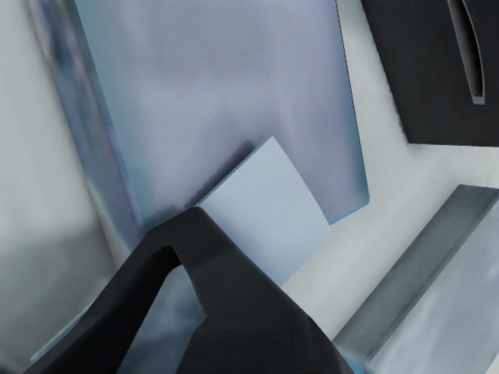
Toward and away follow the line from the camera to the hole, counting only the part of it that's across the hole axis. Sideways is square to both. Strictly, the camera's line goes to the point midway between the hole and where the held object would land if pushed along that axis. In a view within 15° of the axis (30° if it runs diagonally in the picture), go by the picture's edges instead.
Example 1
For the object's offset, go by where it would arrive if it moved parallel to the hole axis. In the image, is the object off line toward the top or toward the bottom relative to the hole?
Toward the top
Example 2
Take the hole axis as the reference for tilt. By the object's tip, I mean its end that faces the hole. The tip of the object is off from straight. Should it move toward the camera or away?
away
